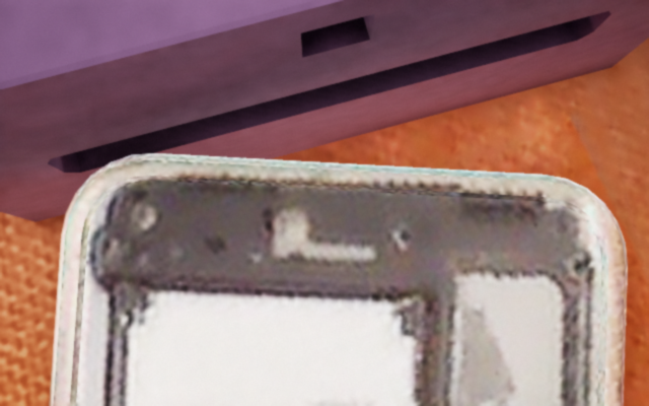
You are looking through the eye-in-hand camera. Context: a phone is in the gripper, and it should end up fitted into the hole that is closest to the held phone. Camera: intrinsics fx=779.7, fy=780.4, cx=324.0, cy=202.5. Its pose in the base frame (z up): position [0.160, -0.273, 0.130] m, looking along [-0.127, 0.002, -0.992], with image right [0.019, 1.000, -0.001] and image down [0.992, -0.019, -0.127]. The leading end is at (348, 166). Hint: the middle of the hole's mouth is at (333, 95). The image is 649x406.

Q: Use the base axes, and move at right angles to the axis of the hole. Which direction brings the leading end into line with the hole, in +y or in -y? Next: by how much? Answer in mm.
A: +y, 0.4 mm

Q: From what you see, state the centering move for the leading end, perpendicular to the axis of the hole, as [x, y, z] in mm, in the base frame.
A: [-0.1, 0.4, 2.1]

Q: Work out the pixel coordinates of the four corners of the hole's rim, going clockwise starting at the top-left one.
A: (42, 161), (616, 8), (587, 37), (69, 175)

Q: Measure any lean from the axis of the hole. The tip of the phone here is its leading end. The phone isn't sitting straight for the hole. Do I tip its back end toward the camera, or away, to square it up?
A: Toward

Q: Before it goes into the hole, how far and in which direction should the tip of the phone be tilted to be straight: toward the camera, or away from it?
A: 3° away from the camera

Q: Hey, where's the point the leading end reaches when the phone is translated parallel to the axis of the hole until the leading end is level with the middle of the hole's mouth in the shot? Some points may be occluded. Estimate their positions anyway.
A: (330, 100)

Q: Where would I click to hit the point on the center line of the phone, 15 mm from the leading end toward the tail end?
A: (343, 280)

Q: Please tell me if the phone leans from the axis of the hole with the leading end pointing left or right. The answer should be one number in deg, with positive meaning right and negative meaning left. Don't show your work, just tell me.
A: 19

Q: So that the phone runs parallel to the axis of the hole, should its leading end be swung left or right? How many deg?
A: left, 19°

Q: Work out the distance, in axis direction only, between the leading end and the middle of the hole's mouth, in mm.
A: 9.2 mm

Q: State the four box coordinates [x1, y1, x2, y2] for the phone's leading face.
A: [107, 149, 591, 181]

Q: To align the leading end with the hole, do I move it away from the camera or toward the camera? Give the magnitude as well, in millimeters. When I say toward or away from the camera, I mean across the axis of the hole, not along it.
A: toward, 2.0 mm

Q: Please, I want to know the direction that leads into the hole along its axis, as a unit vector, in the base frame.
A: [-0.97, -0.25, 0.00]

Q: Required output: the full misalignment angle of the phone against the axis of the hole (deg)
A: 19°
